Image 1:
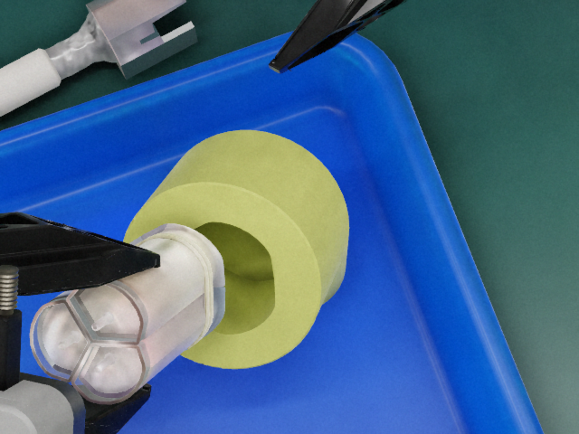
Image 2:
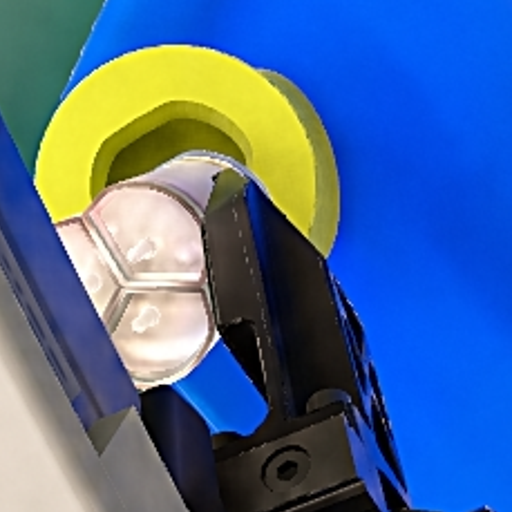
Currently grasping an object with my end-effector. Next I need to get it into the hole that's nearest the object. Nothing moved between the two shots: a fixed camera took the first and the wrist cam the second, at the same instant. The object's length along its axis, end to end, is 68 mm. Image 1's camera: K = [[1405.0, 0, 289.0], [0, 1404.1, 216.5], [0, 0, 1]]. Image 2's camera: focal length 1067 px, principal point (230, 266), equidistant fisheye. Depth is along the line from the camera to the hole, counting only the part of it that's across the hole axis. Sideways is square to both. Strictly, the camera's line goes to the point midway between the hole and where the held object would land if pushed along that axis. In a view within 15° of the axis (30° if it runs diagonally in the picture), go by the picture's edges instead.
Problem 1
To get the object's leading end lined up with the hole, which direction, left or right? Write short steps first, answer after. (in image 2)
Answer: Leading end at (195, 237), hole at (175, 185)
Gap along the axis ≈ 8.5 mm
Pushed straight in, it lands at (196, 237)
Its miss has a component of 20.5 px right
Scale that way ≈ 4.36 px/mm
Offset = 20.5 / 4.36 = 4.7 mm
Answer: left

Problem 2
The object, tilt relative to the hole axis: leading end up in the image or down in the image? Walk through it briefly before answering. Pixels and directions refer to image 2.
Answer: Leading end at (195, 237)
50 mm back along its center line: (142, 273)
If it were straight, that would be at (192, 238)
The difference has a component of 35.4 px down in the image
At about 5.72 px/mm, that's 35.4 / 5.72 = 6.2 mm
Its tail end leans asin(6.2 / 50) = 7° that way, so its leading end points up in the image
Answer: up

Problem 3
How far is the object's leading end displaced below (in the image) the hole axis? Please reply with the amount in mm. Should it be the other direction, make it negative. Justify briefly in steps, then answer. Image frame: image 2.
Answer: Leading end at (195, 237), hole at (175, 185)
Gap along the axis ≈ 8.5 mm
Pushed straight in, it lands at (196, 237)
Its miss has a component of 52.1 px down in the image
Scale that way ≈ 4.36 px/mm
Offset = 52.1 / 4.36 = 11.9 mm
Answer: +11.9

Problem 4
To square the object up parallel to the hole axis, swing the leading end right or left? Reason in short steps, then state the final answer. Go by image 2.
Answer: Leading end at (195, 237)
50 mm back along its center line: (142, 273)
If it were straight, that would be at (192, 238)
The difference has a component of 50.7 px left
At about 5.71 px/mm, that's 50.7 / 5.71 = 8.9 mm
Its tail end leans asin(8.9 / 50) = 10° that way, so its leading end points right
Answer: left

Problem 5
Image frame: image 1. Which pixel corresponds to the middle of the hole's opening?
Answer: (218, 279)

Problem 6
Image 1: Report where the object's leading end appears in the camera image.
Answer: (171, 283)

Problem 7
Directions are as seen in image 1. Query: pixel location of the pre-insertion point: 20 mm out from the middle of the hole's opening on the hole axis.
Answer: (200, 308)

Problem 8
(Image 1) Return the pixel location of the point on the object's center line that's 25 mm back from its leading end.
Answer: (142, 304)

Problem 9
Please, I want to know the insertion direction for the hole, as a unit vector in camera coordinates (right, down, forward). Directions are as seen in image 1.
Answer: [0.23, -0.41, 0.88]

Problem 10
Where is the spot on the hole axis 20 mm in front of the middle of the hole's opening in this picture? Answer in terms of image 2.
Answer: (172, 180)

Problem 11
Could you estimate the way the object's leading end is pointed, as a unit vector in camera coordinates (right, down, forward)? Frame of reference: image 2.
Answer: [0.16, -0.15, 0.98]

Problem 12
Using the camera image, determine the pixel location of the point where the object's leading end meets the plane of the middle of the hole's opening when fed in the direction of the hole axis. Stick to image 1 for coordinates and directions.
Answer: (179, 271)

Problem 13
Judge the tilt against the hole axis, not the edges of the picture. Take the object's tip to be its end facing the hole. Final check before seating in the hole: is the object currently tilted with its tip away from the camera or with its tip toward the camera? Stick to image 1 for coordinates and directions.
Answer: It is tilted with its tip 10° away from the camera.
